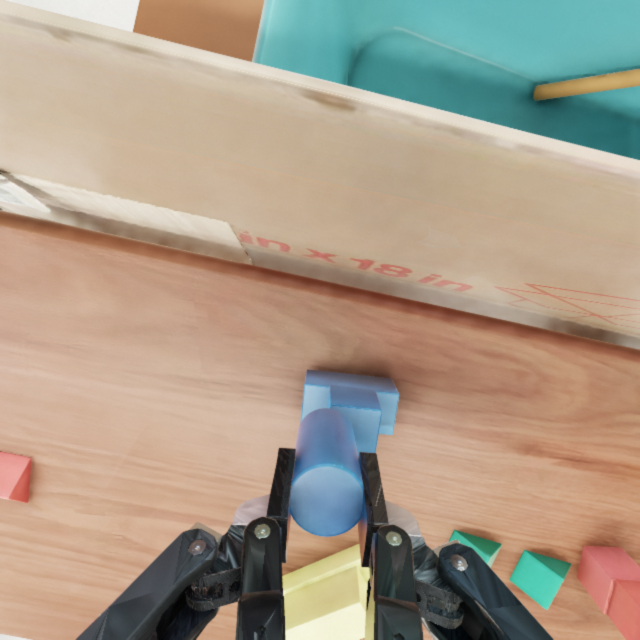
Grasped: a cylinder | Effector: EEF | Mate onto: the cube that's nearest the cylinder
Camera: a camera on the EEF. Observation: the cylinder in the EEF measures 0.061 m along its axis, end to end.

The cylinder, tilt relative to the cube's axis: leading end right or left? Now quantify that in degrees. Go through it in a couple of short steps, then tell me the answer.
Leading end at (325, 434)
50 mm back along its center line: (326, 485)
If it were straight, that would be at (325, 495)
The difference has a component of 1.9 px right
At about 2.46 px/mm, that's 1.9 / 2.46 = 0.8 mm
Its rear end leans asin(0.8 / 50) = 1° that way, so its leading end points left
Answer: left, 1°
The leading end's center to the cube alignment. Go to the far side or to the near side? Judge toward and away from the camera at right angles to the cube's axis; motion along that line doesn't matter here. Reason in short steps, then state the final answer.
Leading end at (325, 434), cube at (352, 432)
Gap along the axis ≈ 5.4 mm
Pushed straight on, it lands at (325, 429)
Its miss has a component of 4.7 px to the near side
Scale that way ≈ 1.67 px/mm
Offset = 4.7 / 1.67 = 2.8 mm
Answer: far side
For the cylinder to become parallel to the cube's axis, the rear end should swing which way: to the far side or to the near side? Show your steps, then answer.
If it were straight, the cylinder would be seen about 29° from end-on
It's seen about 23° from end-on
Its rear end leans 29 - 23 = 6° to the near side, so its leading end points to the far side
Answer: far side
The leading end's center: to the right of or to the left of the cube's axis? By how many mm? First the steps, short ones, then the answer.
Leading end at (325, 434), cube at (352, 432)
Gap along the axis ≈ 5.4 mm
Pushed straight on, it lands at (325, 429)
Its miss has a component of 27.1 px left
Scale that way ≈ 1.81 px/mm
Offset = 27.1 / 1.81 = 15.0 mm
Answer: left, 15.0 mm
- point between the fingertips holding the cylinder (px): (326, 466)
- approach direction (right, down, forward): [0.01, -0.20, 0.98]
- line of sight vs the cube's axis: 29°
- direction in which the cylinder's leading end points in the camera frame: [0.01, -0.11, 0.99]
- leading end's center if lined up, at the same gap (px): (353, 437)
